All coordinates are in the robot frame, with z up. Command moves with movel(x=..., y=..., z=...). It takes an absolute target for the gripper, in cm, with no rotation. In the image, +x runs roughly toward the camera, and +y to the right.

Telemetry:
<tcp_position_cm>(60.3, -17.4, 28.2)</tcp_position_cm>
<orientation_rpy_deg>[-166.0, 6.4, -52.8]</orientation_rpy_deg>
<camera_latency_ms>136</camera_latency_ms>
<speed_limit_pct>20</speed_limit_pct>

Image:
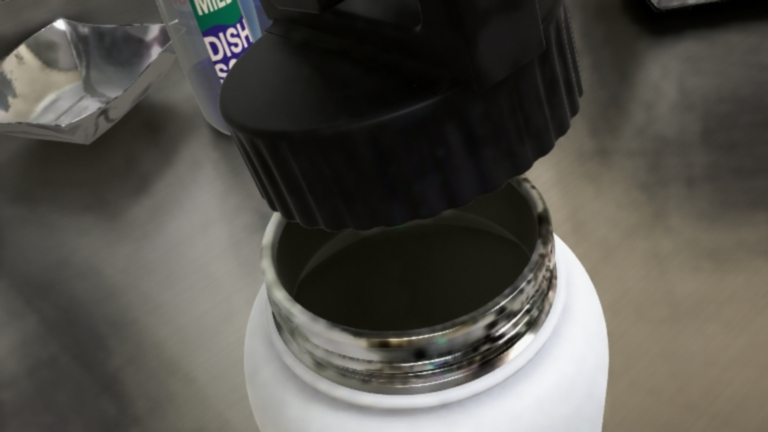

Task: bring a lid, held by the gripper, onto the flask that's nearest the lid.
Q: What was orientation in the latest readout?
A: [-166.0, 6.4, -52.8]

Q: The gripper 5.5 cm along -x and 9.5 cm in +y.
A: movel(x=54.8, y=-7.9, z=28.2)

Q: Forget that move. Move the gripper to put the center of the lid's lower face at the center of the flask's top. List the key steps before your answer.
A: Now at (60.3, -17.4, 28.2)
Move by (1.0, -0.5, -1.9)
x: 60.3 + 1.0 = 61.3
y: -17.4 - 0.5 = -17.9
z: 28.2 - 1.9 = 26.3
So: movel(x=61.3, y=-17.9, z=26.3)
